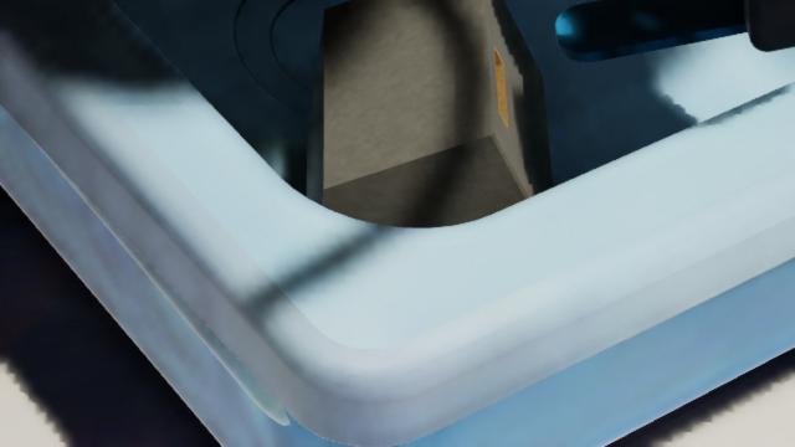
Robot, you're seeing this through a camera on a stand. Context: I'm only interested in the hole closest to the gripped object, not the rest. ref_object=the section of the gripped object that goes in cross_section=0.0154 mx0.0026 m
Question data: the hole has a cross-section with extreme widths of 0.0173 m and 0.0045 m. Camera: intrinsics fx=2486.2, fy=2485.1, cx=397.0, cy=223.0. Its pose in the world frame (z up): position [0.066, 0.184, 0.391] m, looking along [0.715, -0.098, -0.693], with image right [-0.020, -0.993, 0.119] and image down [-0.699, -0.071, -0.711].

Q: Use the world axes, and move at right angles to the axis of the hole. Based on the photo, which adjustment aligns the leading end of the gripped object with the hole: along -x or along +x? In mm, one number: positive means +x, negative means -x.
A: -4
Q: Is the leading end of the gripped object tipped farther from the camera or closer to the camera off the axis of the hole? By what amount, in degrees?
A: Closer, 12°
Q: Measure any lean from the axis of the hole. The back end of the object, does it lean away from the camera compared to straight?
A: Yes
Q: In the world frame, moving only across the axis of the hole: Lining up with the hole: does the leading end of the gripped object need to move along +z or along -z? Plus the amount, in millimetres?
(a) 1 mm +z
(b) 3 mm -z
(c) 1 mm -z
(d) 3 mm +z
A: b
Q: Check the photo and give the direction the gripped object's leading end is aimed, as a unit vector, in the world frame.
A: [-0.07, 0.96, -0.28]
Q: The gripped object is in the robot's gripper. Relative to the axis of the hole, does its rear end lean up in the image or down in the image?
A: Down
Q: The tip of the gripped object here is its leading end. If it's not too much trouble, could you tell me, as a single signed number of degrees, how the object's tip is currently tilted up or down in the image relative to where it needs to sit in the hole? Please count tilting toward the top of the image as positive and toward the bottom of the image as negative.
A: +8°
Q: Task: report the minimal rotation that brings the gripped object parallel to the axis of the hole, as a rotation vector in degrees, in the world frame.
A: [-14, -2, -3]
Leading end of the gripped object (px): (556, 37)
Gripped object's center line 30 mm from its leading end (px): (714, 8)
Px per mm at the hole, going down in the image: 5.3
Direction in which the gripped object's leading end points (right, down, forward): [-0.98, 0.18, 0.05]
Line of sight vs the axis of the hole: 78°
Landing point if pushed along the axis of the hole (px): (492, 59)
